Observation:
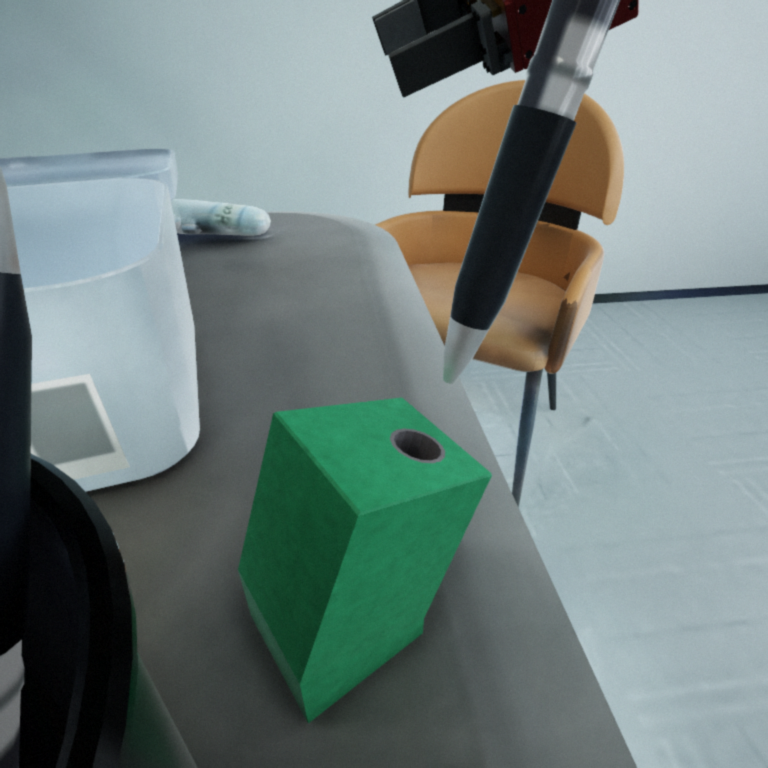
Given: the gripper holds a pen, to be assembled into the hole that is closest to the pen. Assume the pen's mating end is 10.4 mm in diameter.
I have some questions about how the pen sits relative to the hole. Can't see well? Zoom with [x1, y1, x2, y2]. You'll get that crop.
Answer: [240, 120, 630, 510]
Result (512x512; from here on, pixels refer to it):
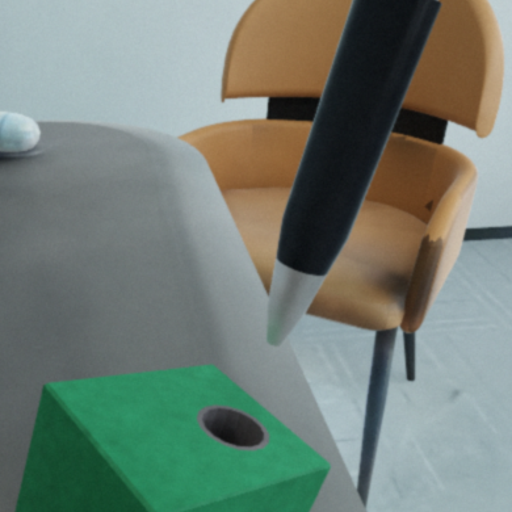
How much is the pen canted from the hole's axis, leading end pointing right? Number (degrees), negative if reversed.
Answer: 1
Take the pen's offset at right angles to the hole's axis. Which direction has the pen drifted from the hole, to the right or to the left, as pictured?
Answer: It has drifted to the right.
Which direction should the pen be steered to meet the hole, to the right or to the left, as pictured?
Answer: It should be steered to the left.
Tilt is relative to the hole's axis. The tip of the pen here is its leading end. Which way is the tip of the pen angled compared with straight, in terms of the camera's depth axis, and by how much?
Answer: Away from the camera, 2°
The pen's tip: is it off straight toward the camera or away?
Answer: Away, by 2°.
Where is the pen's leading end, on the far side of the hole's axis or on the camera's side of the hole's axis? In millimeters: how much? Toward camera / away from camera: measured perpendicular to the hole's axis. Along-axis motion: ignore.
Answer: Camera's side, 3.0 mm
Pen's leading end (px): [273, 342]
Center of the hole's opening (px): [233, 426]
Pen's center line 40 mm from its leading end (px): [364, 89]
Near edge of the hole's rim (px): [227, 442]
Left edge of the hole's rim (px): [203, 414]
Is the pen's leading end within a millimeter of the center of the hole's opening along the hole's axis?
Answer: No
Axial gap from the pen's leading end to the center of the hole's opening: 19.3 mm
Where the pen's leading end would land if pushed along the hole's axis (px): [236, 437]
